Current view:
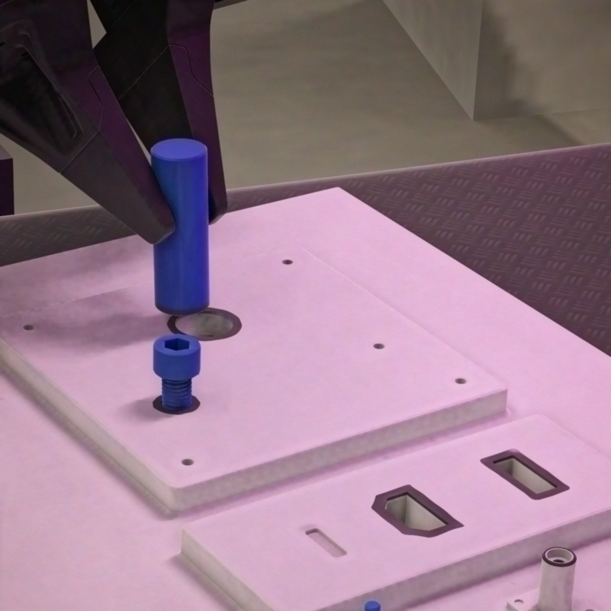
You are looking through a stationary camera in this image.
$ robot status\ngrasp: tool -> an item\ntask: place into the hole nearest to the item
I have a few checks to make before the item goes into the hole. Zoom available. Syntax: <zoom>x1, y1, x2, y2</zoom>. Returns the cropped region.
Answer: <zoom>10, 110, 340, 440</zoom>
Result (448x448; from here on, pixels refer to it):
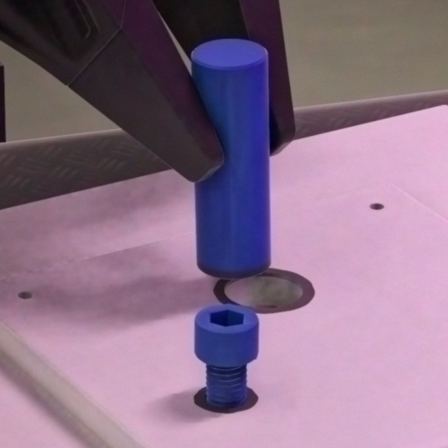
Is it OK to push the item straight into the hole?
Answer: No. Shift the item 6 mm right. Then slide it straight in.
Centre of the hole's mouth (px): [263, 290]
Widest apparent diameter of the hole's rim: 79 px
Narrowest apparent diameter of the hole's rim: 36 px
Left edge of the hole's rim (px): [223, 289]
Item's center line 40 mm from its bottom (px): [230, 94]
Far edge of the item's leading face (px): [234, 247]
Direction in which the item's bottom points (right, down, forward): [-0.01, 0.89, 0.45]
